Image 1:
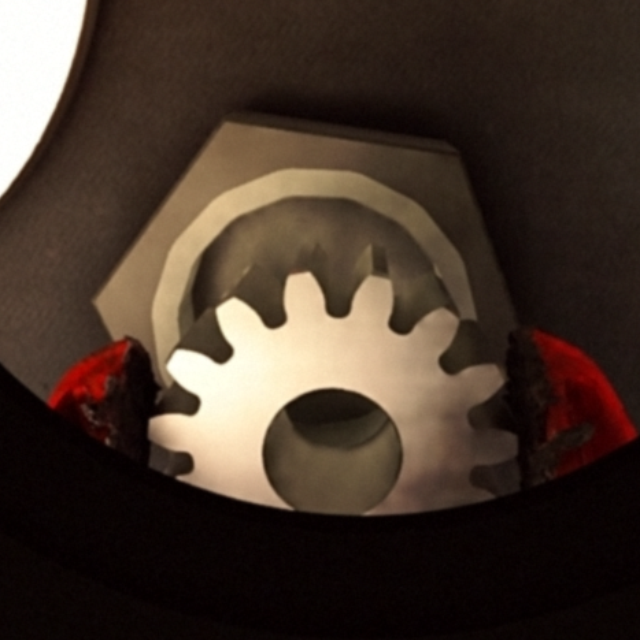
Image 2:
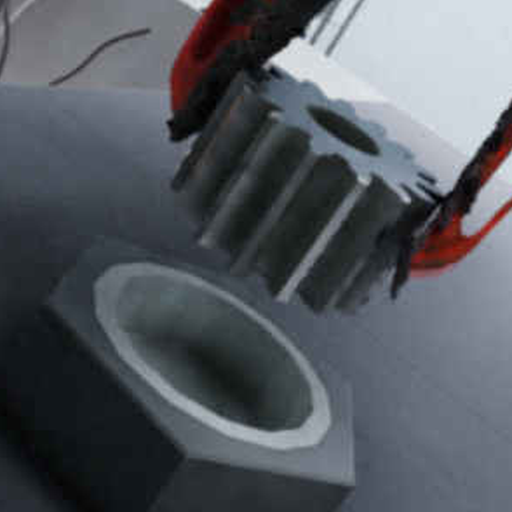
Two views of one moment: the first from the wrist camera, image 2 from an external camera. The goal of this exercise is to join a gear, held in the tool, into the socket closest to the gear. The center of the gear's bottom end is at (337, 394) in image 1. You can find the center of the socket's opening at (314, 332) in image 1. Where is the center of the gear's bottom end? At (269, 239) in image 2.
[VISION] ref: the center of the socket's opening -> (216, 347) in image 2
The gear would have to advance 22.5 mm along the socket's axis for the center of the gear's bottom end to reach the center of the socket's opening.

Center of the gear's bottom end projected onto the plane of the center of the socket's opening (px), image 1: (337, 347)

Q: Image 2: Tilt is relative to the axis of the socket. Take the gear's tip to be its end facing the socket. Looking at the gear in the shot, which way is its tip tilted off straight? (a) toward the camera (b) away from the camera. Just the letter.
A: b

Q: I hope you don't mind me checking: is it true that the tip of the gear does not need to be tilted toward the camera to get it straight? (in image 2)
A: No
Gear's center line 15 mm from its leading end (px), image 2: (312, 175)
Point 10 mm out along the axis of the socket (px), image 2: (243, 306)

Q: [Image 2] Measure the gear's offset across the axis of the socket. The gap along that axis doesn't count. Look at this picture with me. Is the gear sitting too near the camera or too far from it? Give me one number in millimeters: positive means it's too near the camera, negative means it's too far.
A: -3.3 mm

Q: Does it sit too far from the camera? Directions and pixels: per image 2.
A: Yes.
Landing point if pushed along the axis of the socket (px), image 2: (207, 332)
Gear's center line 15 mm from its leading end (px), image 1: (334, 427)

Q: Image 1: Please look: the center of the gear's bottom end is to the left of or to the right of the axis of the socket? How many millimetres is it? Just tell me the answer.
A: 3.8 mm right
